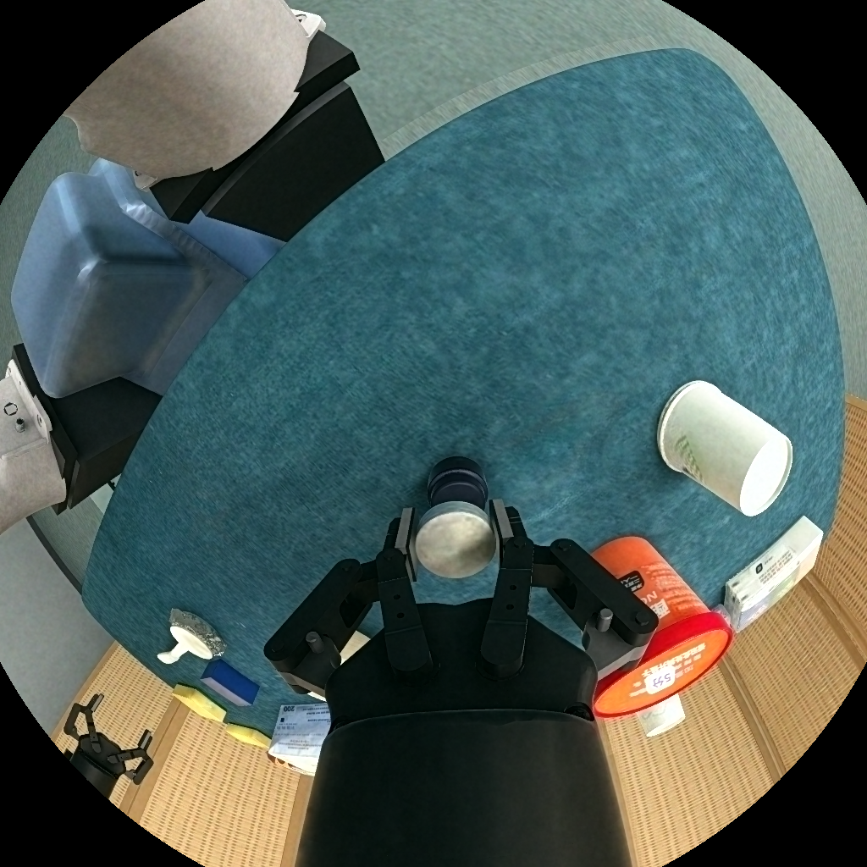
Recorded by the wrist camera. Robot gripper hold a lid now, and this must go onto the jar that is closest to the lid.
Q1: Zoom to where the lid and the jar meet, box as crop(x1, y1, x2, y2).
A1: crop(350, 410, 530, 590)
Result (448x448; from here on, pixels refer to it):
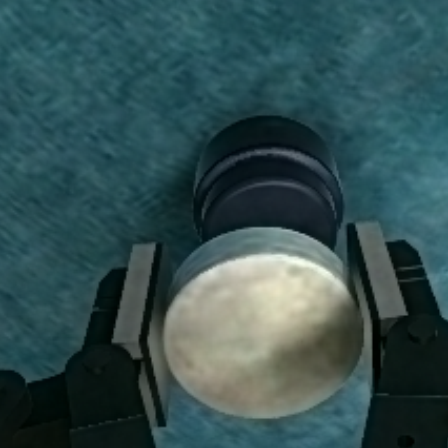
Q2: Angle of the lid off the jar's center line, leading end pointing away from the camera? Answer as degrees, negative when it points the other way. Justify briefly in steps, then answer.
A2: If it were straight, the lid would be seen about 38° from end-on
It's seen about 33° from end-on
Its back end leans 38 - 33 = 5° towards the camera, so its leading end points away from the camera
Answer: 5
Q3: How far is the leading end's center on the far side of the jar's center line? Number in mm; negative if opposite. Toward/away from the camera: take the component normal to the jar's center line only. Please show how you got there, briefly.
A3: Leading end at (262, 309), jar at (269, 239)
Gap along the axis ≈ 35.8 mm
Pushed straight on, it lands at (259, 220)
Its miss has a component of 18.9 px towards the camera
Scale that way ≈ 3.4 px/mm
Offset = 18.9 / 3.4 = 5.6 mm
Answer: -5.6
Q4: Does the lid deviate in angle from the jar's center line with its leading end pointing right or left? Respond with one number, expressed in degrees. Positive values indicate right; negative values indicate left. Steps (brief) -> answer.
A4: Leading end at (262, 309)
10 mm back along its center line: (262, 336)
If it were straight, that would be at (262, 340)
The difference has a component of 0.3 px right
At about 5.04 px/mm, that's 0.3 / 5.04 = 0.1 mm
Its back end leans asin(0.1 / 10) = 1° that way, so its leading end points left
Answer: -1
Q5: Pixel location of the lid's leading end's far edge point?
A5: (264, 384)
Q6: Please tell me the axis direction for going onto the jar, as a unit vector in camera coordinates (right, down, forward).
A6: [0.04, -0.35, 0.93]
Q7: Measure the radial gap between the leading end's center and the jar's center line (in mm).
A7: 6.0
